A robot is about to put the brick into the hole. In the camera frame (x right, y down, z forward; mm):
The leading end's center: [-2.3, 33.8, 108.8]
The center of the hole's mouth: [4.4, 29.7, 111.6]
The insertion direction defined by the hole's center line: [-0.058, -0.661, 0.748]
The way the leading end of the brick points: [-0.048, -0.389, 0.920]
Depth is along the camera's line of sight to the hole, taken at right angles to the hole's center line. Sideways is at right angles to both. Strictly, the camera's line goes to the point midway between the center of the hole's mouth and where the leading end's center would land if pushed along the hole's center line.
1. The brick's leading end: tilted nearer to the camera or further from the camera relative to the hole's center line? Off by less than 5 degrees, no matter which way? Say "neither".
further
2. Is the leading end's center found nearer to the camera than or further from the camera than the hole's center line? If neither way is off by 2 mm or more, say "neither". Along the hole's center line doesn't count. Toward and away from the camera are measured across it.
neither
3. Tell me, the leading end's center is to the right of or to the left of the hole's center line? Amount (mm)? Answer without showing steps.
7.1 mm left
